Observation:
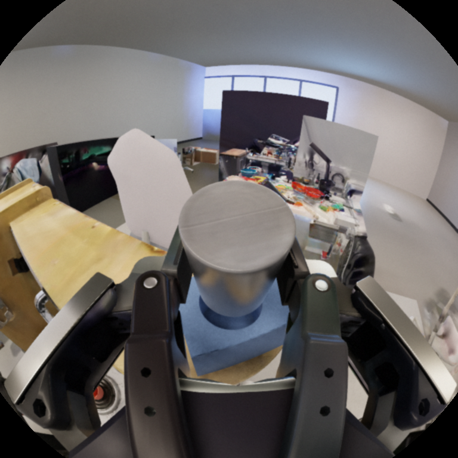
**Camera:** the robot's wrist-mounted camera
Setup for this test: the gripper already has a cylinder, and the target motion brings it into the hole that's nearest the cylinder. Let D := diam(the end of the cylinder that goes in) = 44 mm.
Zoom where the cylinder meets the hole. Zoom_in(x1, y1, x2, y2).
zoom_in(130, 140, 350, 360)
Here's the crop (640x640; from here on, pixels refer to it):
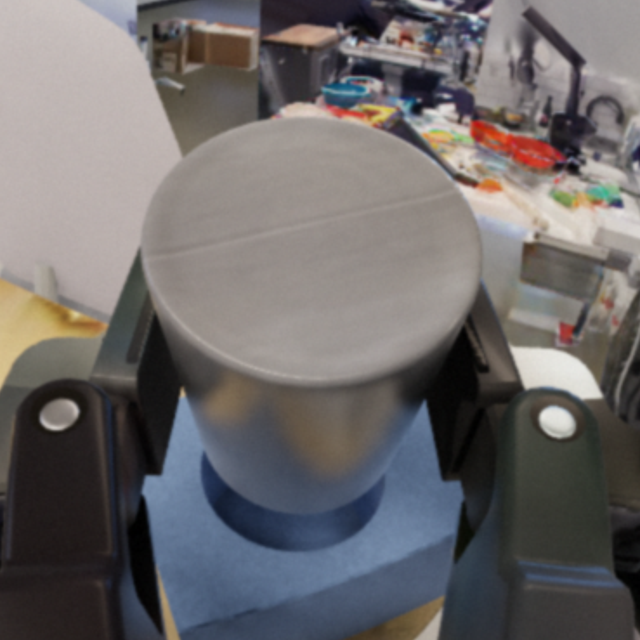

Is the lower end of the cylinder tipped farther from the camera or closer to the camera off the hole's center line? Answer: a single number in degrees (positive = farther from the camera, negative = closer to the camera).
18

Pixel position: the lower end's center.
[299, 416]

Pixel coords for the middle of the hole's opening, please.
[293, 469]

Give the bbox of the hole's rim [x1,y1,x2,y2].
[200, 400, 385, 551]

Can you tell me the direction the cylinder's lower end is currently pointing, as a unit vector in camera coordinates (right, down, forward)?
[-0.02, 0.61, 0.79]

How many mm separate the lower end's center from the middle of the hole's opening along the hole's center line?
20 mm

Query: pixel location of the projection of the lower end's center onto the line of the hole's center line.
[299, 416]

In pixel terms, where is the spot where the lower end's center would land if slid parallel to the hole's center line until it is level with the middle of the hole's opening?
[293, 468]
